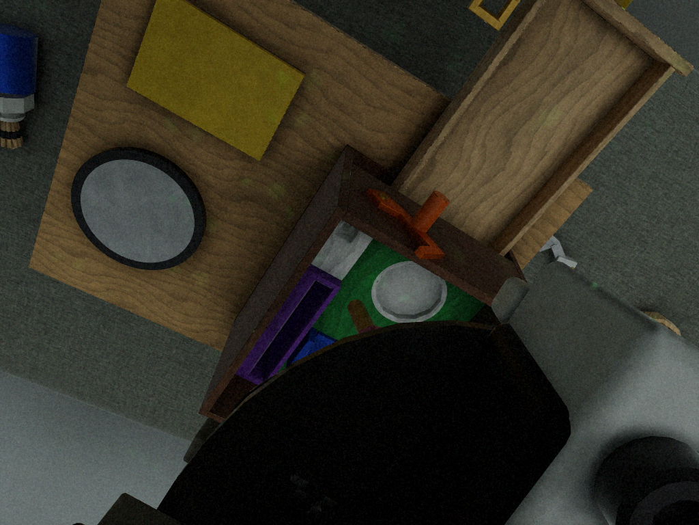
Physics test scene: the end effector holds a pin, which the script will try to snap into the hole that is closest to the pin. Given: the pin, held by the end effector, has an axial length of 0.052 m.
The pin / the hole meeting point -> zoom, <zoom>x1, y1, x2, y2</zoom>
<zoom>250, 190, 440, 380</zoom>
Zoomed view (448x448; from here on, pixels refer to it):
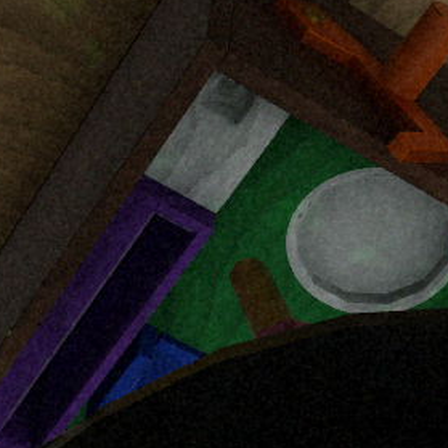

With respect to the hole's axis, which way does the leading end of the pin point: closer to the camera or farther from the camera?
farther

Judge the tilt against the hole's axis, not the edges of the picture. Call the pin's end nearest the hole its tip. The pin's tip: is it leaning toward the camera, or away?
away

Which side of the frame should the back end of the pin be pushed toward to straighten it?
Left

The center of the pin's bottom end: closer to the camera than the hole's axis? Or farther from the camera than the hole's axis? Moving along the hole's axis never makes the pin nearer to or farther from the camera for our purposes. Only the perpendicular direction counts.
farther

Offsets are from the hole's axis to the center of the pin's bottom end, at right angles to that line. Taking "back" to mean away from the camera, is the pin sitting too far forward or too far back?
too far back

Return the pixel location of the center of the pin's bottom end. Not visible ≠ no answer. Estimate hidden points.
[245, 267]

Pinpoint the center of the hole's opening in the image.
[228, 100]

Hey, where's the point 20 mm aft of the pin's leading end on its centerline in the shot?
[272, 325]

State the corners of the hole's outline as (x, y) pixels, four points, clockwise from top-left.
[221, 74], [257, 95], [234, 126], [199, 105]

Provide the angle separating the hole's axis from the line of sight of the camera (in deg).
27°

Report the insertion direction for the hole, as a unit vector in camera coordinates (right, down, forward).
[0.04, -0.51, 0.86]

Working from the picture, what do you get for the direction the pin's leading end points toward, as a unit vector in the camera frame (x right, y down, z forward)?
[-0.19, -0.34, 0.92]

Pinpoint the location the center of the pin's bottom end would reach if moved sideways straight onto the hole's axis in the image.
[212, 253]

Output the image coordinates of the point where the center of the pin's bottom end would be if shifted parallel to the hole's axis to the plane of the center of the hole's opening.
[254, 113]

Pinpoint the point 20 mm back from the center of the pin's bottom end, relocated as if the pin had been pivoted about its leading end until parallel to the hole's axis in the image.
[240, 347]
